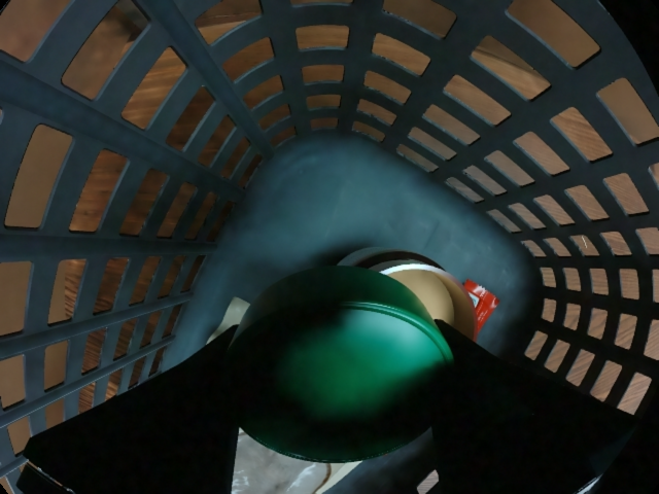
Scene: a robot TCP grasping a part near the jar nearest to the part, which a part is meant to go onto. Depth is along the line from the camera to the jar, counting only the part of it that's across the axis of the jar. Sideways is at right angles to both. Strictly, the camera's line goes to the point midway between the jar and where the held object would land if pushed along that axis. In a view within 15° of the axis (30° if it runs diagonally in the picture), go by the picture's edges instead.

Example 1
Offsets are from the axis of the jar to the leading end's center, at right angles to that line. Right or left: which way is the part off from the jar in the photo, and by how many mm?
Left, 26.1 mm

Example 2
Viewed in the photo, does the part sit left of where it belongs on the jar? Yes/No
Yes

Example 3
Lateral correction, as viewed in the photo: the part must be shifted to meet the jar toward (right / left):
Right

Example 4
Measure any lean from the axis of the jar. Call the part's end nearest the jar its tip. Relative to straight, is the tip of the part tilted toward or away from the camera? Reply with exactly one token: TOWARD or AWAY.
TOWARD

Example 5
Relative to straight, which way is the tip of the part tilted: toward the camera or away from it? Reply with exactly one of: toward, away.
toward

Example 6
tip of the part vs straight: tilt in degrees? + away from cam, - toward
-13°

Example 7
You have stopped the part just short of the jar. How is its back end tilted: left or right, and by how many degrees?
Left, 5°

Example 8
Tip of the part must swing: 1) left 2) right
1

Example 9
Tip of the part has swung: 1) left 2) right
2
